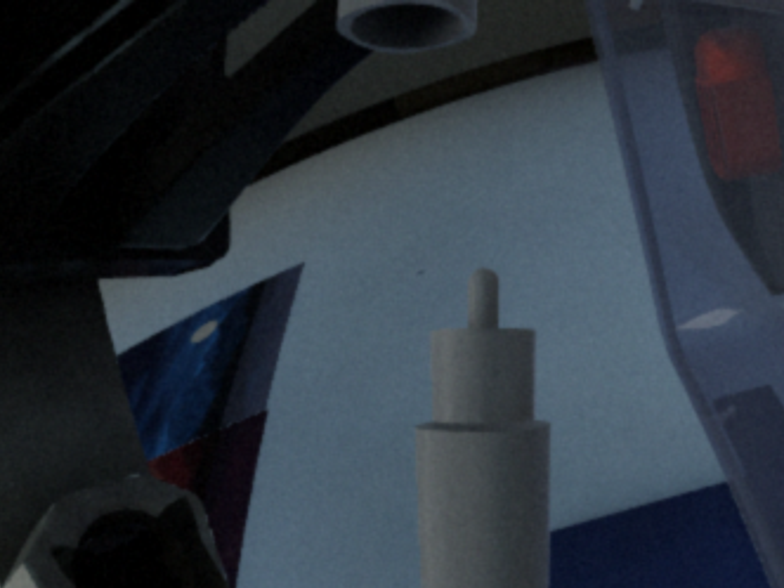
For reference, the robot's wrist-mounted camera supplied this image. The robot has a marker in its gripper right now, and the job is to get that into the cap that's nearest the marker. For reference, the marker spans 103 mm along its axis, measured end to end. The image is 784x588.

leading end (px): (484, 267)
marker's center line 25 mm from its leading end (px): (484, 514)
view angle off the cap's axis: 64°
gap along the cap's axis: 0.026 m
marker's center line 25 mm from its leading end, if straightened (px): (486, 512)

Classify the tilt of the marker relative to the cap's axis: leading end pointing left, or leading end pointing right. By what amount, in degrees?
right, 1°

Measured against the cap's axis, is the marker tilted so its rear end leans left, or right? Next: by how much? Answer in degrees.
left, 1°

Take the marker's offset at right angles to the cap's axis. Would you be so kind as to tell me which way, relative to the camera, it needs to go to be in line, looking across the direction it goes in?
Toward the camera

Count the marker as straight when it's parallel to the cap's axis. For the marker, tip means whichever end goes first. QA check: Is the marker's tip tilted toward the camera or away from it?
The tip is tilted 2° away from the camera.
